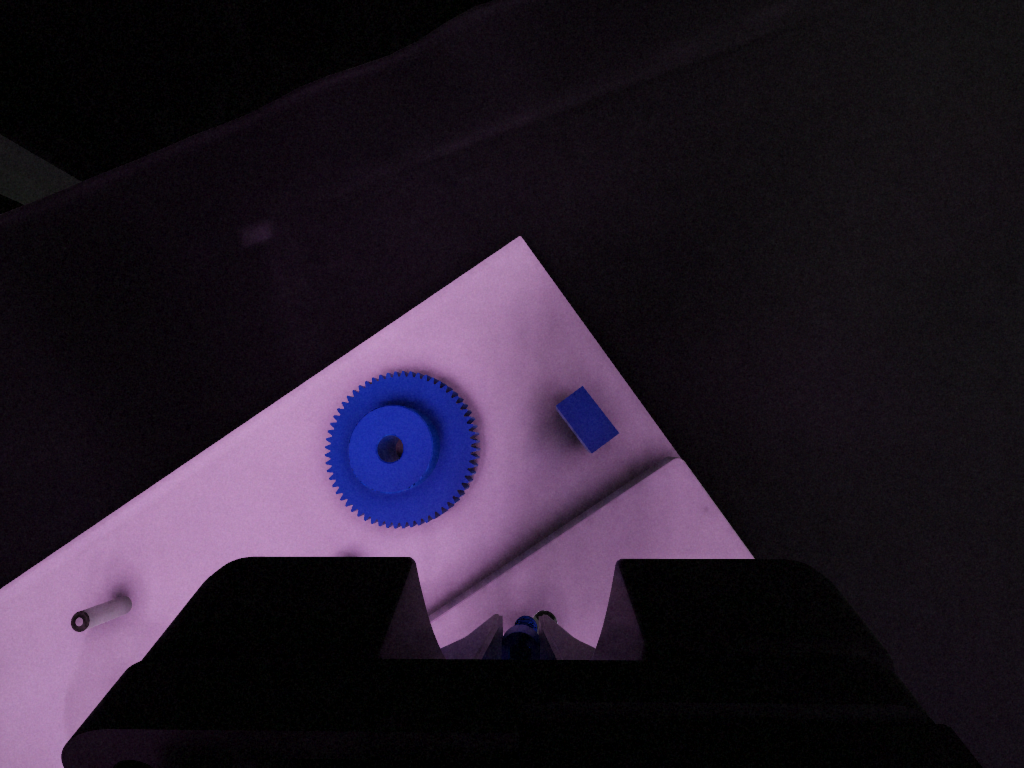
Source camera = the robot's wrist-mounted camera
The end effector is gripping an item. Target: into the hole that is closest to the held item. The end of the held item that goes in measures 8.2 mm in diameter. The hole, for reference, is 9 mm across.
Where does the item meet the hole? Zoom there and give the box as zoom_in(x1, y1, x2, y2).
zoom_in(460, 570, 570, 680)
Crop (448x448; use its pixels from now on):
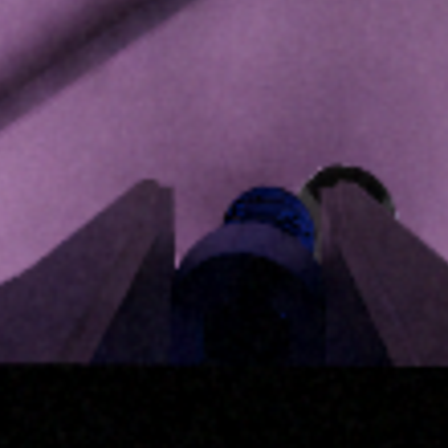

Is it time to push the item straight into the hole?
No. Swing the item's back end 5.4° away from the camera, pivoting on its leading end. Move the item 6 mm right. Then push it straight in.
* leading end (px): (268, 236)
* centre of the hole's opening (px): (344, 220)
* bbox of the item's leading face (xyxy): [220, 184, 316, 288]
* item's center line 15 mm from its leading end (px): (254, 292)
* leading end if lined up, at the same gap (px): (342, 251)
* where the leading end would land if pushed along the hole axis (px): (273, 205)
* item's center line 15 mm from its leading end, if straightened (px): (255, 311)
